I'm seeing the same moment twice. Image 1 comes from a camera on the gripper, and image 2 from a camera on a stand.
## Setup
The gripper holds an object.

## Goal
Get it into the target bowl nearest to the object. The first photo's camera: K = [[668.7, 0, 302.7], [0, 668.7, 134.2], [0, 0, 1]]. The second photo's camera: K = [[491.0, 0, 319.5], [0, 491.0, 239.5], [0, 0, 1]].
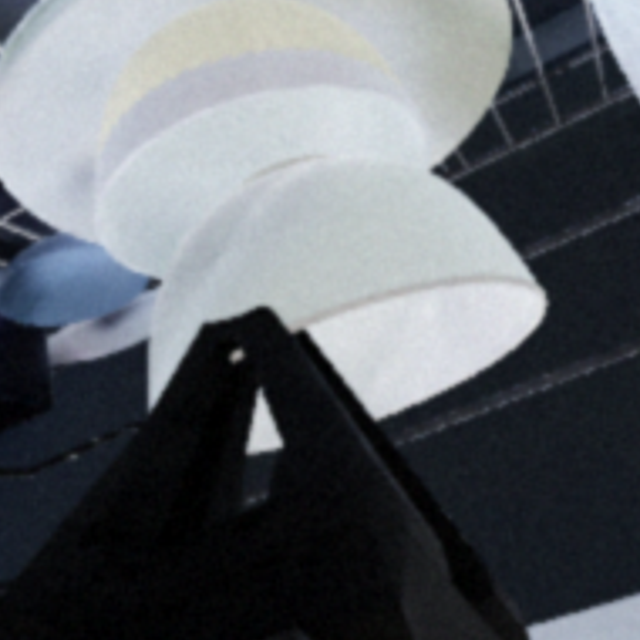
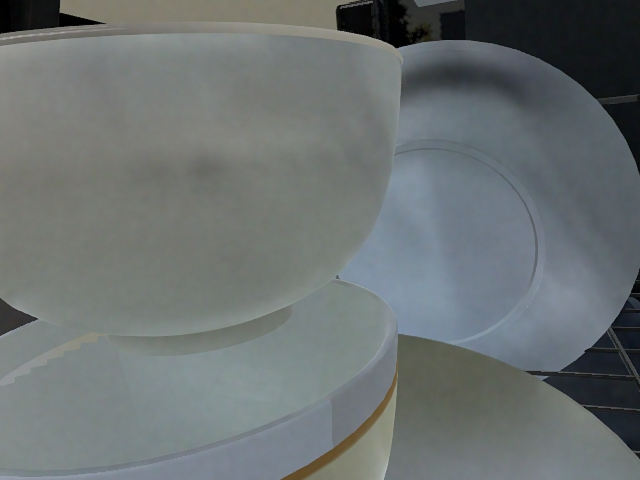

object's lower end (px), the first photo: x=294, y=199
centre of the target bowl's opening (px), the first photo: x=271, y=198
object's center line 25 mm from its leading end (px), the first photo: x=316, y=264
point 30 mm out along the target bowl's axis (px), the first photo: x=294, y=279
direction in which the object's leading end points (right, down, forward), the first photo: [-0.29, -0.77, 0.57]
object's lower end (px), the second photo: x=203, y=318
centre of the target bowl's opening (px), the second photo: x=180, y=335
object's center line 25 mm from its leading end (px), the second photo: x=191, y=228
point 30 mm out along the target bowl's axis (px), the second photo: x=161, y=224
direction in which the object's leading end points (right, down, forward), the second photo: [0.09, 0.98, 0.18]
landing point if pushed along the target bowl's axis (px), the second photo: x=205, y=326
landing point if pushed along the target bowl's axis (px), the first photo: x=292, y=193

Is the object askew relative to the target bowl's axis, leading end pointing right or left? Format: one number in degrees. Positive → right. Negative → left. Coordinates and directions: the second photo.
-1

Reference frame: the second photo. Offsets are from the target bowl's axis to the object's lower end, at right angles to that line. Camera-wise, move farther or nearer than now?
Nearer

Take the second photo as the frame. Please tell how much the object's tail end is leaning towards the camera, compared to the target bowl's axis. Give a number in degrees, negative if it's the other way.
-1

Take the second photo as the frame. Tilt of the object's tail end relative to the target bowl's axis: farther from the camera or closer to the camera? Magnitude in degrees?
1 deg farther

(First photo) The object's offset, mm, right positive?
7.3 mm

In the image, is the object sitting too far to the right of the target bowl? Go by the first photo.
Yes
